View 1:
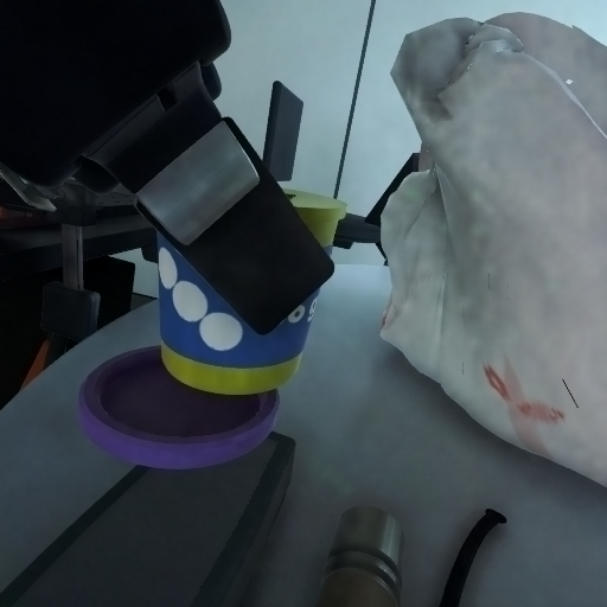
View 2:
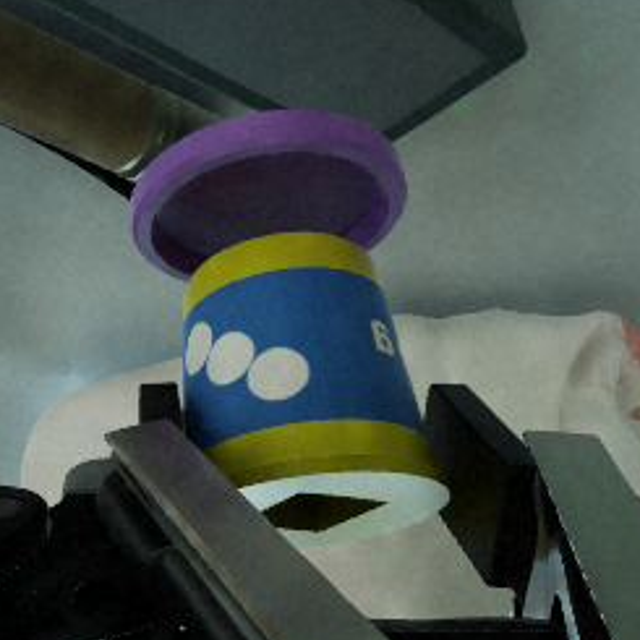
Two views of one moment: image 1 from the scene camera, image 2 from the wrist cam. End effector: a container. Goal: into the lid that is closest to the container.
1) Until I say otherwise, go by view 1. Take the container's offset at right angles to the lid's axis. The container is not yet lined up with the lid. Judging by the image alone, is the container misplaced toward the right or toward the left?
Toward the right
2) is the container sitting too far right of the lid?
yes
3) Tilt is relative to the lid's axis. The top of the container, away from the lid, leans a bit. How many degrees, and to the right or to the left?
2° to the left
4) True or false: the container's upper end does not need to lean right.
false
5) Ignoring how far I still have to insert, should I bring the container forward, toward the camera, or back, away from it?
I should bring it forward.
